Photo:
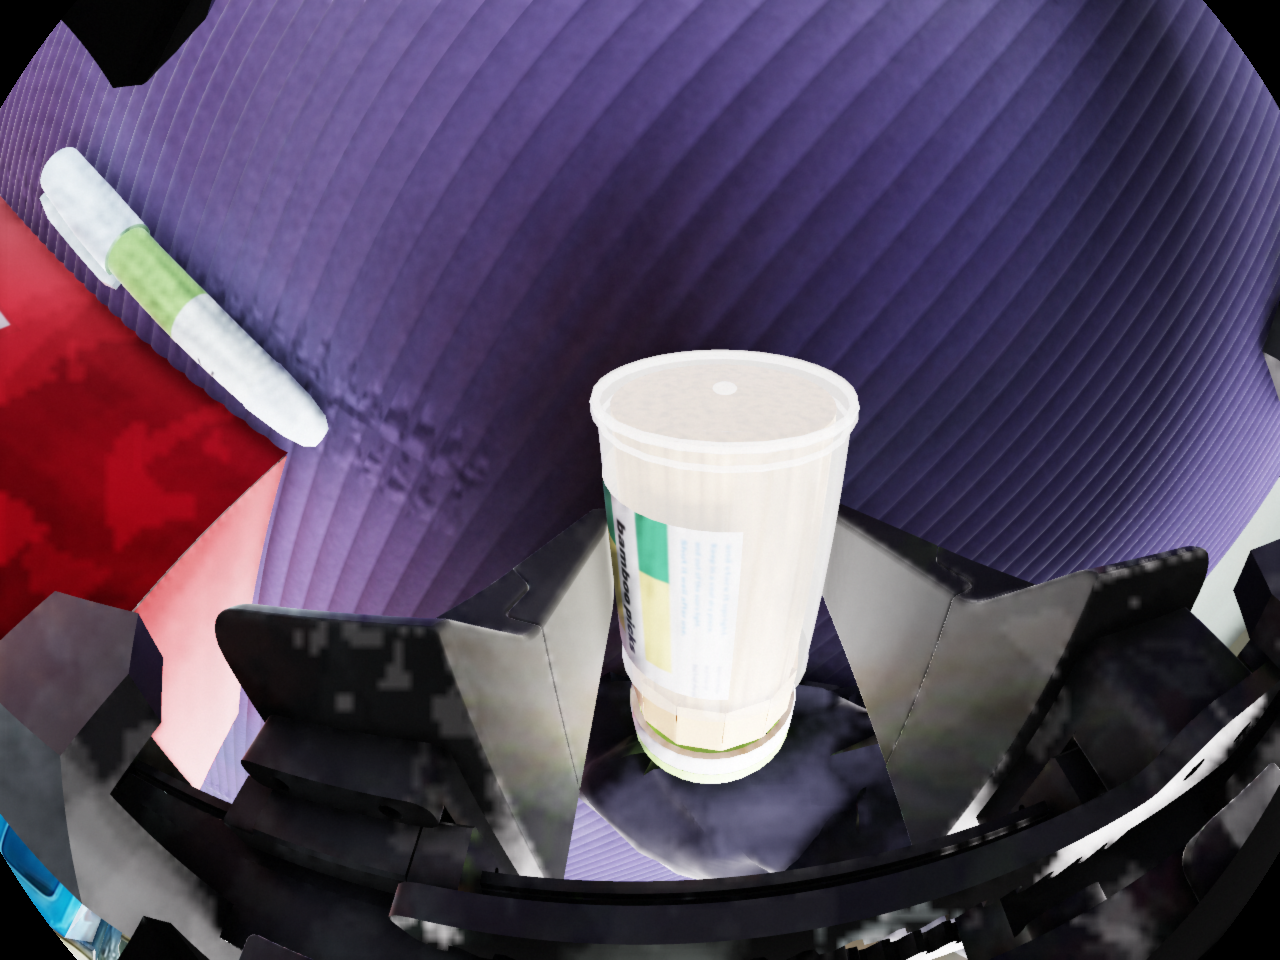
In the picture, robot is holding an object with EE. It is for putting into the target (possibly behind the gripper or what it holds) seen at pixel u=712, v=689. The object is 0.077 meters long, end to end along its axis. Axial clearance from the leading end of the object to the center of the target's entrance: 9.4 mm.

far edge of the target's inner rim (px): (713, 634)
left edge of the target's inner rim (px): (637, 687)
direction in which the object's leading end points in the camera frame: [0.06, 0.87, 0.50]
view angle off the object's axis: 37°
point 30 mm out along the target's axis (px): (713, 612)
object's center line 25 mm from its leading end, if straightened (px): (713, 615)
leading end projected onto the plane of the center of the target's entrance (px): (712, 704)
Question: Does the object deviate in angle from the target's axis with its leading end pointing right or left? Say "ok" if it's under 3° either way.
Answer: ok
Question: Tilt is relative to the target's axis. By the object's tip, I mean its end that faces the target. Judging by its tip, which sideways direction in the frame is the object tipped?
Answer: Left
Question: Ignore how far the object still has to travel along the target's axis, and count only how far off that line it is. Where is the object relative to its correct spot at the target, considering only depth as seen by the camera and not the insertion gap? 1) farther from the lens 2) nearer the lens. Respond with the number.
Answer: 2
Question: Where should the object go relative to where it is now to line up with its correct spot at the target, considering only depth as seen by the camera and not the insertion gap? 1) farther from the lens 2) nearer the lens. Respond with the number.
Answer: 1
